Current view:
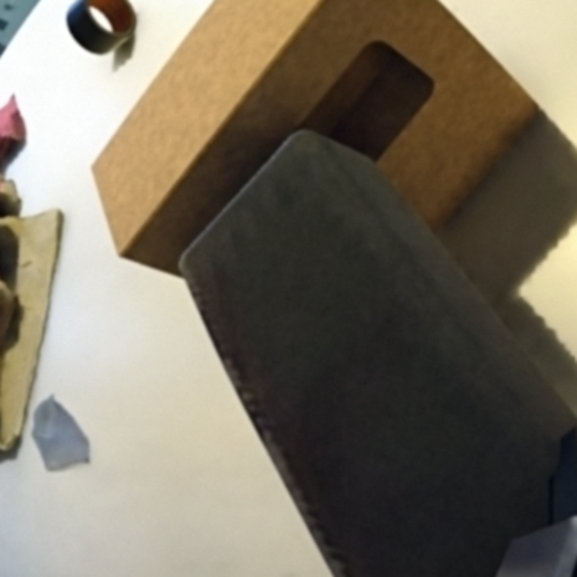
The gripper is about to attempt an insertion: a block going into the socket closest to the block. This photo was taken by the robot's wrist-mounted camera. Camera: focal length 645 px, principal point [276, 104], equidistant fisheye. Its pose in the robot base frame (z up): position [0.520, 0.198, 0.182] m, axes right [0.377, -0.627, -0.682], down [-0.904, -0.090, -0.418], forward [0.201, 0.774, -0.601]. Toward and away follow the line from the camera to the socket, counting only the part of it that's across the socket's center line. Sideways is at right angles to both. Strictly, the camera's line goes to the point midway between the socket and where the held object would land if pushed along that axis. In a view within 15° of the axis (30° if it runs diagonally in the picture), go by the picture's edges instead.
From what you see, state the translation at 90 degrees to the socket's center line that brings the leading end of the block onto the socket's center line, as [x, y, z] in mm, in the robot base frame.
[22.0, -10.9, -14.6]

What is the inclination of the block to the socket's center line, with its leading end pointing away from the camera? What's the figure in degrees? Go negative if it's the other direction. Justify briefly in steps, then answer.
Leading end at [269, 207]
50 mm back along its center line: [370, 370]
If it were straight, that would be at [368, 356]
The difference has a component of 14.7 px farther from the camera
At about 2.34 px/mm, that's 14.7 / 2.34 = 6.3 mm
Its tail end leans asin(6.3 / 50) = 7° that way, so its leading end points closer to the camera
Answer: -7

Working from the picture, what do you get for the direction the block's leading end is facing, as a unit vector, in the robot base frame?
[0.51, 0.85, 0.11]

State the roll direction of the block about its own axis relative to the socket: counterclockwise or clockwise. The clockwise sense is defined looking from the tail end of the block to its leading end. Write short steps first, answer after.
Across its leading end, its midline runs from [214, 267] to [330, 139]
Matched to the socket, that would run from [212, 267] to [332, 140]
So it's rolled about 2° counterclockwise
Answer: counterclockwise

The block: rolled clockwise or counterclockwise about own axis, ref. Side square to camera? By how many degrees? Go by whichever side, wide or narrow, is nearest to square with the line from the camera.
27° counterclockwise

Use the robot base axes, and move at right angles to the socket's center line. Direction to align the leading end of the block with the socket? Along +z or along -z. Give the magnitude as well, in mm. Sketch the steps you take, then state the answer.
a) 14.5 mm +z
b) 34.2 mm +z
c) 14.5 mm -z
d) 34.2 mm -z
Move right ≈ 27.7 mm, along [0.86, -0.43, -0.29]
Move farther from the camera ≈ 6.7 mm, along [-0.26, 0.13, -0.96]
z: 27.7 × -0.29 + 6.7 × -0.96 = -14.5 mm
Answer: c

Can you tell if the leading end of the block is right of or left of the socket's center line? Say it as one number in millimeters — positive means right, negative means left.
-27.7

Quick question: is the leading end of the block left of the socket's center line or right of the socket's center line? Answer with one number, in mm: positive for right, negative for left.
-27.7
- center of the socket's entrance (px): [349, 133]
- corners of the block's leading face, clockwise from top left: [294, 120], [362, 155], [250, 275], [174, 258]
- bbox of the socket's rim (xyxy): [249, 30, 440, 221]
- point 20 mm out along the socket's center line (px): [387, 175]
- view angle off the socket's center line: 45°
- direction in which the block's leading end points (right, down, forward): [-0.42, -0.58, 0.70]
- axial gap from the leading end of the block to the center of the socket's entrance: 10.2 mm
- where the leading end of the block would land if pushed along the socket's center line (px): [254, 183]
